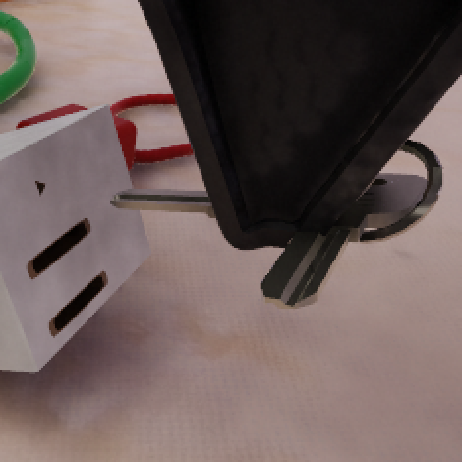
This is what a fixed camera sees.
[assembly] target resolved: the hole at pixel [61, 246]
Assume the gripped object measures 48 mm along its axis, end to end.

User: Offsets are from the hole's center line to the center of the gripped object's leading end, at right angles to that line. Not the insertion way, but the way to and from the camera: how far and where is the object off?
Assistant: 4 mm too far from the camera

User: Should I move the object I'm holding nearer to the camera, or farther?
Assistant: I should move it nearer.

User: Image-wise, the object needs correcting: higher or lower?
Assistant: Lower

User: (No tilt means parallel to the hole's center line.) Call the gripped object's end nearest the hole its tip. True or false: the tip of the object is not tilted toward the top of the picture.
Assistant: False

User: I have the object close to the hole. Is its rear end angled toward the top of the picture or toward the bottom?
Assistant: Bottom

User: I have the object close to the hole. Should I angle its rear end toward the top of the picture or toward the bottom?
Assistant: Top

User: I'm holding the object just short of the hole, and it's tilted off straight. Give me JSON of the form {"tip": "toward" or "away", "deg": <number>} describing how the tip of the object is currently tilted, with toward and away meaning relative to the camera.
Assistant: {"tip": "toward", "deg": 4}

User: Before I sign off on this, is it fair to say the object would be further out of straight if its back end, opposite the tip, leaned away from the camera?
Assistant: Yes

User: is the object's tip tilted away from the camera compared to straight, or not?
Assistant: no
